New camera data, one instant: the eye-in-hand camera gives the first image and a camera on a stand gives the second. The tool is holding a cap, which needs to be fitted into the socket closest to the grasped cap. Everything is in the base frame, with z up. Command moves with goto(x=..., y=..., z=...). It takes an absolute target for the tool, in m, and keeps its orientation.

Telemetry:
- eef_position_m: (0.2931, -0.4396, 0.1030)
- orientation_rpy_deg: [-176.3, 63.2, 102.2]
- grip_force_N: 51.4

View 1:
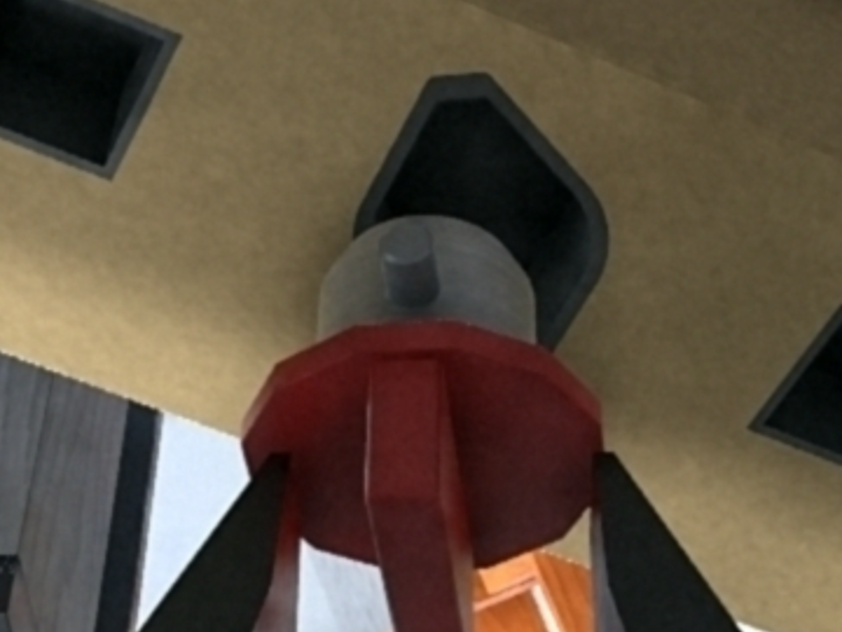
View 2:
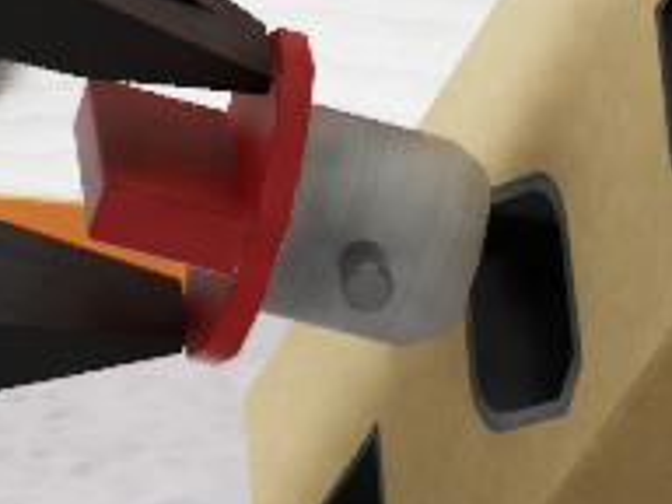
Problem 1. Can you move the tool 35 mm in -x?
goto(x=0.2581, y=-0.4396, z=0.1030)
